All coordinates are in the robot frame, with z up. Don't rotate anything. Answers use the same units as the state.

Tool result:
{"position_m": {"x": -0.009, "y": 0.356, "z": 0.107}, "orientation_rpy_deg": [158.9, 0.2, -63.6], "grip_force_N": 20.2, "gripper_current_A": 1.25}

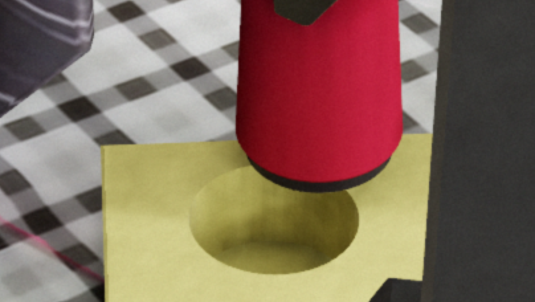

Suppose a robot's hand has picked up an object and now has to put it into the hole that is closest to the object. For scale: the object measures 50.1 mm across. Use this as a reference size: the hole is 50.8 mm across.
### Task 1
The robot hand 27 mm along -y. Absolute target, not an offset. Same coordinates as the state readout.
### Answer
{"x": -0.009, "y": 0.329, "z": 0.107}
